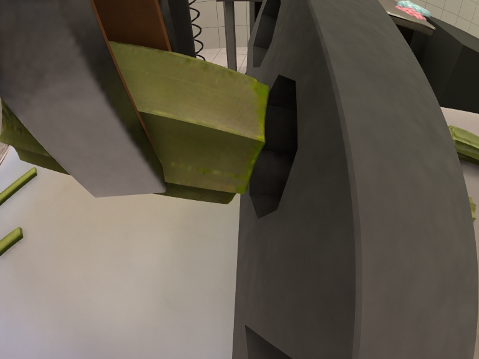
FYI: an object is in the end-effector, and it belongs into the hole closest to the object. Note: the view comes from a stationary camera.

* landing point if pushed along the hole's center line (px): [268, 144]
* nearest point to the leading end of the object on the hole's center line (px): [244, 140]
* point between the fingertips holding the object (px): [143, 128]
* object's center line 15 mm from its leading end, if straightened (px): [195, 132]

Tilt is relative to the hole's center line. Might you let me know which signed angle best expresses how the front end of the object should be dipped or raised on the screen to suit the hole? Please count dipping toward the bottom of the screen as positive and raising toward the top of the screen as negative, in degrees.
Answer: -5°

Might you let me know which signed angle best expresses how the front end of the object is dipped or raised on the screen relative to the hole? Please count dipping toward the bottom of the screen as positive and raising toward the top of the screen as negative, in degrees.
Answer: +5°

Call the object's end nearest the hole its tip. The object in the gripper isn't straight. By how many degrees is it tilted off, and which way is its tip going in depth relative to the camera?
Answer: 5°, tip away from the camera

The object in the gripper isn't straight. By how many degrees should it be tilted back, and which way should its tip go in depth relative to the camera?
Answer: 5°, tip toward the camera
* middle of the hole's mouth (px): [268, 144]
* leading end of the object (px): [244, 140]
